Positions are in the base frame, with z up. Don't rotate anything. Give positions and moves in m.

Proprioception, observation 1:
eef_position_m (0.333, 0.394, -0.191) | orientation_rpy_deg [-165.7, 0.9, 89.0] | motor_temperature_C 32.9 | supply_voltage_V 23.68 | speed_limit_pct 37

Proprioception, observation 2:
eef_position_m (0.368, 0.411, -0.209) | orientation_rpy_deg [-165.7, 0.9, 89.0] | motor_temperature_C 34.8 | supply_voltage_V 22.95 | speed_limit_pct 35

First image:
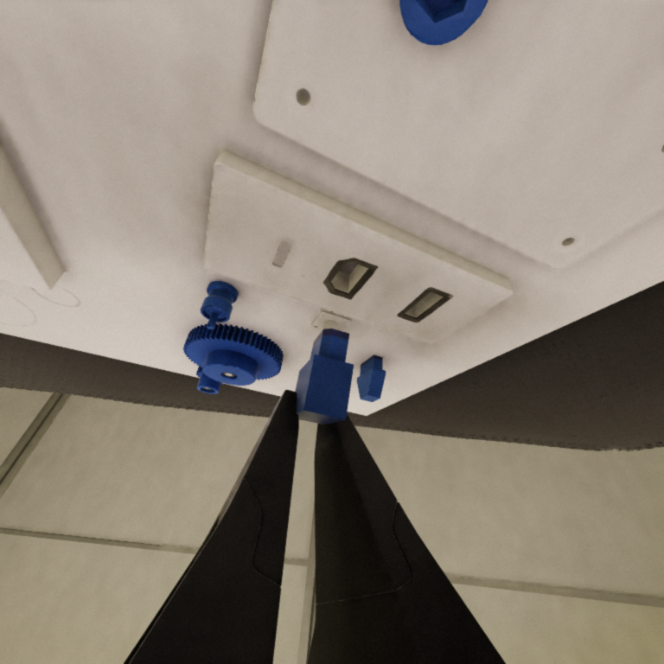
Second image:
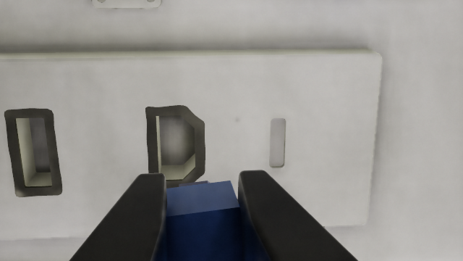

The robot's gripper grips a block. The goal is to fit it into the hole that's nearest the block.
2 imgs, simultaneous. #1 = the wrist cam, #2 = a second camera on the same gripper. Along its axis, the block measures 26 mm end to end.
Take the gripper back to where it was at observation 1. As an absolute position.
(0.333, 0.394, -0.191)

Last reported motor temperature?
34.8 C
